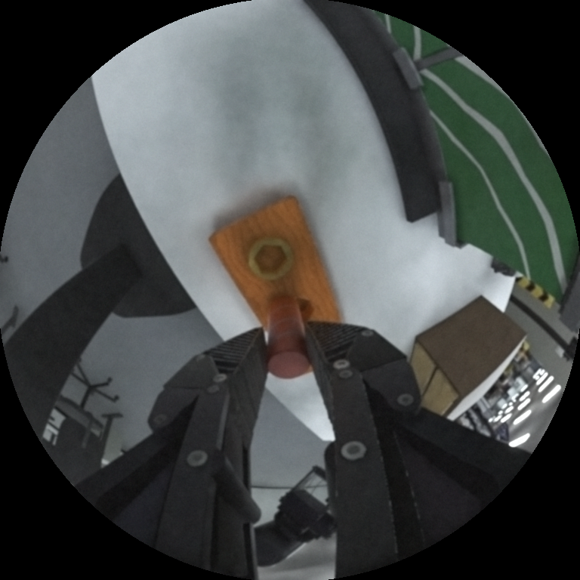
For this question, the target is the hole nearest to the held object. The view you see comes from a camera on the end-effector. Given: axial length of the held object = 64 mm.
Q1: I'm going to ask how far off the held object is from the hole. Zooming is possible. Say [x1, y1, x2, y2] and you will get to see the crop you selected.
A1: [210, 250, 340, 380]
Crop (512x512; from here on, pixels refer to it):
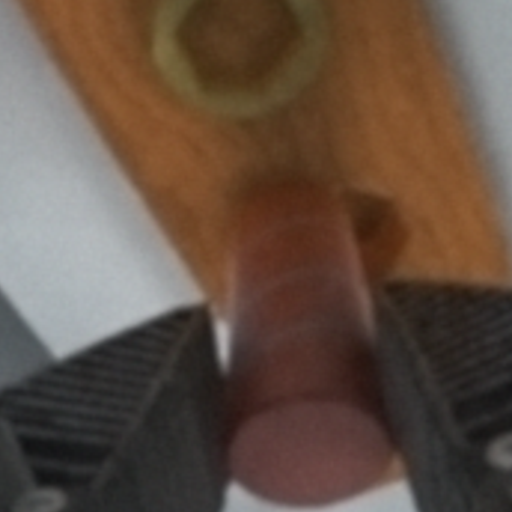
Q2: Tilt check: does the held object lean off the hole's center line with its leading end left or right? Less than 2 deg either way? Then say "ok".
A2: right
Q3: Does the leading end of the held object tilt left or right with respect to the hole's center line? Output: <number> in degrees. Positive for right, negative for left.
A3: 4
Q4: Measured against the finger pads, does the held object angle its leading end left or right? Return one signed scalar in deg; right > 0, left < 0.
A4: 0
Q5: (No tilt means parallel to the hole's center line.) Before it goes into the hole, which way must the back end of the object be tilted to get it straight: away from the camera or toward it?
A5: The back end must be tilted 6° away from the camera.
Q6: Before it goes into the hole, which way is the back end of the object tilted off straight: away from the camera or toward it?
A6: The back end is tilted 6° toward the camera.
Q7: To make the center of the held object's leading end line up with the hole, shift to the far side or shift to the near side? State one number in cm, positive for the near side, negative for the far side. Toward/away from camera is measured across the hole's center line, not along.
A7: -0.90
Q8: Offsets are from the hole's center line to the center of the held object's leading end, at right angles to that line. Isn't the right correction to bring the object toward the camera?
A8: No
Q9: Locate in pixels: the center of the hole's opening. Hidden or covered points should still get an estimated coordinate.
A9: (345, 242)
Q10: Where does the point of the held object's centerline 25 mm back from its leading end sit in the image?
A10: (296, 298)
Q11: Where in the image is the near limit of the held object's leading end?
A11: (275, 177)
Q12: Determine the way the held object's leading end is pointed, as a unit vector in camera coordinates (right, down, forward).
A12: [-0.07, -0.42, 0.90]
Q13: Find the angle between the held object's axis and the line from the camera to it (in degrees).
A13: 30 deg
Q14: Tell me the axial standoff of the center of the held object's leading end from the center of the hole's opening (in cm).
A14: 0.20 cm
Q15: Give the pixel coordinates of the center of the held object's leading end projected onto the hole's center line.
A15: (347, 247)
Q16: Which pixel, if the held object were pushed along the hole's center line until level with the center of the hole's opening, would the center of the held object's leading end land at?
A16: (289, 222)
